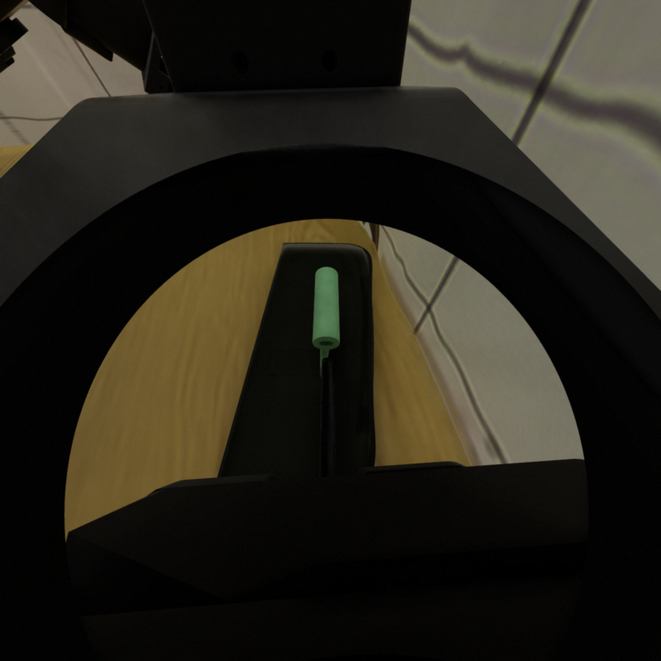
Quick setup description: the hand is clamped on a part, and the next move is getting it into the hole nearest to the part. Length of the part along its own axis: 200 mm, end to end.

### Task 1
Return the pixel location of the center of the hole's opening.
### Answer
(326, 343)
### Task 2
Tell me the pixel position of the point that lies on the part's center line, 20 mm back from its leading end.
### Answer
(326, 402)
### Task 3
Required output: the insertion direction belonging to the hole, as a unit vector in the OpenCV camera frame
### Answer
[0.00, -0.84, 0.54]
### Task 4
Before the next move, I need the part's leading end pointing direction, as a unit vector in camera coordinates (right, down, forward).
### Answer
[-0.01, -0.95, 0.30]
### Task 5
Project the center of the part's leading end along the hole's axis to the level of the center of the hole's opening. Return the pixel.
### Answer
(326, 341)
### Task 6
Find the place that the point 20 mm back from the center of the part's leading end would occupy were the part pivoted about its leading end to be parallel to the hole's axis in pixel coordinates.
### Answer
(326, 400)
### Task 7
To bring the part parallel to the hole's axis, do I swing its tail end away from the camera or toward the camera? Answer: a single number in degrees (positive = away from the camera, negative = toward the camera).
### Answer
-14.9
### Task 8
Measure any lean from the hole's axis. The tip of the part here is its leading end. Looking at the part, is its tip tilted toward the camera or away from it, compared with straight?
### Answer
toward
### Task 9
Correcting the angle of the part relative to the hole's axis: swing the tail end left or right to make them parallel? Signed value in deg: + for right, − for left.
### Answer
-0.4
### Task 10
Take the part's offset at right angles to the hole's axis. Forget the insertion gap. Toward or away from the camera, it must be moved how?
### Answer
Away from the camera
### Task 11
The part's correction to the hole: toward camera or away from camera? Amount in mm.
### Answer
Away from camera, 1.6 mm.
